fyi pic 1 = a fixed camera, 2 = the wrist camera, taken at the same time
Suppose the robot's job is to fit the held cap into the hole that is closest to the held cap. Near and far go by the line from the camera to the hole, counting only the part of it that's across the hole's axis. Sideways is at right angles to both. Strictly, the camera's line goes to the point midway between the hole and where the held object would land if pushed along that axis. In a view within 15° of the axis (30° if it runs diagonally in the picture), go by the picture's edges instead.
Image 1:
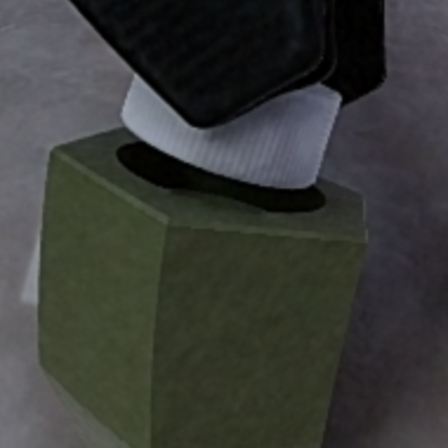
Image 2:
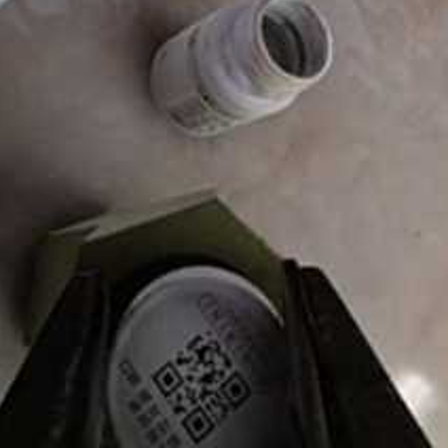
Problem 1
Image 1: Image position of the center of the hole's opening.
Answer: (222, 173)

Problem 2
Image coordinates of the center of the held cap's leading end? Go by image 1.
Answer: (218, 146)

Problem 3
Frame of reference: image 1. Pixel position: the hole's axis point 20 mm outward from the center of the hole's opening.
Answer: (264, 19)

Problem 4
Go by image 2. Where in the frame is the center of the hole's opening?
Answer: (186, 357)

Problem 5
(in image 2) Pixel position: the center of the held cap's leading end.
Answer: (202, 367)

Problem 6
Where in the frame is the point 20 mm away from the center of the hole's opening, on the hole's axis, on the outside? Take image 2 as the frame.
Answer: (185, 406)

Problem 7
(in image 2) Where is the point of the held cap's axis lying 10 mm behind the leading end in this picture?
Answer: (201, 382)

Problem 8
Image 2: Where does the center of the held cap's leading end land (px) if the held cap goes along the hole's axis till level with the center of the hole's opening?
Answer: (202, 359)

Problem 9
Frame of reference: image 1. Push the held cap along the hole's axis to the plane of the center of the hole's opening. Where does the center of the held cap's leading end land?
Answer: (212, 174)

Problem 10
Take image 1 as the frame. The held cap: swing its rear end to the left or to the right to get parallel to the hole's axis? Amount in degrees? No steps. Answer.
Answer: Left, 5°

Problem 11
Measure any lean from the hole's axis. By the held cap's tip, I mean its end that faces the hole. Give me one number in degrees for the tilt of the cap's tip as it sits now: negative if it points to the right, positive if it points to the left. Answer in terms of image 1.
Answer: +5°

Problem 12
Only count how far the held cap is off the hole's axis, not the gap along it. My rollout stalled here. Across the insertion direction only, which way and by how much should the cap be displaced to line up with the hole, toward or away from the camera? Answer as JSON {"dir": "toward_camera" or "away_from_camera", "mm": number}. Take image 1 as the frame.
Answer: {"dir": "away_from_camera", "mm": 2}

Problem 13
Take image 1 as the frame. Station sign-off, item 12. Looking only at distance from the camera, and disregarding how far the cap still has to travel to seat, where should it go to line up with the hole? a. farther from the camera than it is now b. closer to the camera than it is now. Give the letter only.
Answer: a
